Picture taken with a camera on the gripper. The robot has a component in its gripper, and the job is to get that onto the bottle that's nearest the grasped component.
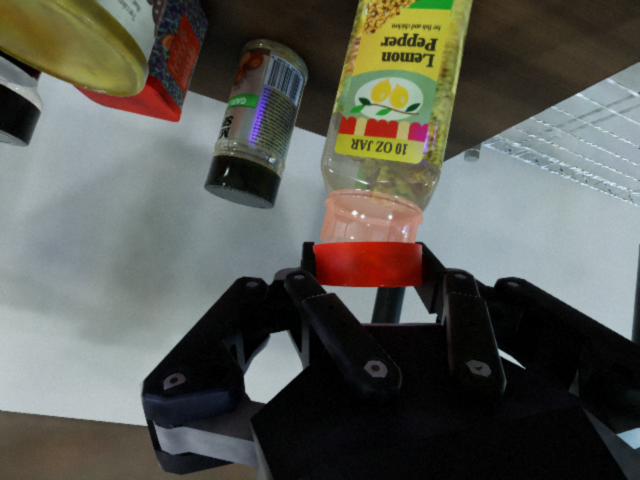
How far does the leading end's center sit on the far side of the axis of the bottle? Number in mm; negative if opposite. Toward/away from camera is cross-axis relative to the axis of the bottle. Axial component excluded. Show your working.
Leading end at (365, 245), bottle at (372, 214)
Gap along the axis ≈ 17.3 mm
Pushed straight on, it lands at (372, 214)
Its miss has a component of 0.3 px toward the camera
Scale that way ≈ 0.47 px/mm
Offset = 0.3 / 0.47 = 0.6 mm
Answer: -0.6
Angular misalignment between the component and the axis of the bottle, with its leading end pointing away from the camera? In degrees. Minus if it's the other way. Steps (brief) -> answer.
If it were straight, the component would be seen about 82° from end-on
It's seen about 86° from end-on
Its rear end leans 86 - 82 = 4° away from the camera, so its leading end points toward the camera
Answer: -4
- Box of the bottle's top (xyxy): [324, 197, 423, 228]
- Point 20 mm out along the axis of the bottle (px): (364, 251)
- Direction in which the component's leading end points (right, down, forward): [0.00, -1.00, 0.09]
